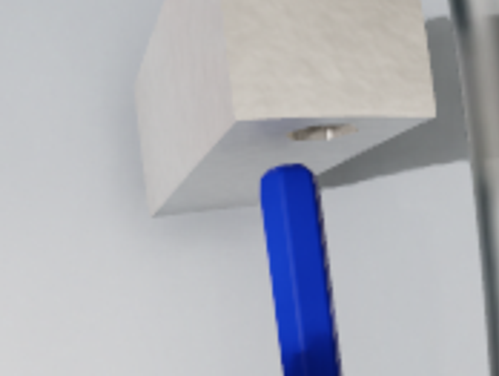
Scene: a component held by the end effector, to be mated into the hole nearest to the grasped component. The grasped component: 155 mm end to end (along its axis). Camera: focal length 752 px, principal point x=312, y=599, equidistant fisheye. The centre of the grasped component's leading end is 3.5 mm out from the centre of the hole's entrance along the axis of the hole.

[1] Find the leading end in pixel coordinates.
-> x=286, y=167
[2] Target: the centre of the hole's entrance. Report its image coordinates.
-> x=322, y=132
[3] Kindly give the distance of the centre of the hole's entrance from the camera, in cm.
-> 8.5 cm
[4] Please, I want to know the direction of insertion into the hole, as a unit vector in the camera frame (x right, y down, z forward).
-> [-0.11, -0.91, -0.40]
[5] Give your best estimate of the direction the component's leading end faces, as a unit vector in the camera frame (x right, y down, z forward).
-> [-0.12, -0.92, -0.37]
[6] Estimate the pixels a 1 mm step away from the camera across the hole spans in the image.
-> 1.8
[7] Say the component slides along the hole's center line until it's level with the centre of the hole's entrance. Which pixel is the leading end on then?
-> x=282, y=136
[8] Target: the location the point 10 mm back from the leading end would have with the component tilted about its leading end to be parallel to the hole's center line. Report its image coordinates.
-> x=297, y=256
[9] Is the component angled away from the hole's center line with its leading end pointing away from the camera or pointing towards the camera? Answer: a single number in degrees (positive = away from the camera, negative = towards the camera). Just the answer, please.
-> 2
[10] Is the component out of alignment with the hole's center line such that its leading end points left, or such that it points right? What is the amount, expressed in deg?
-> left, 1°
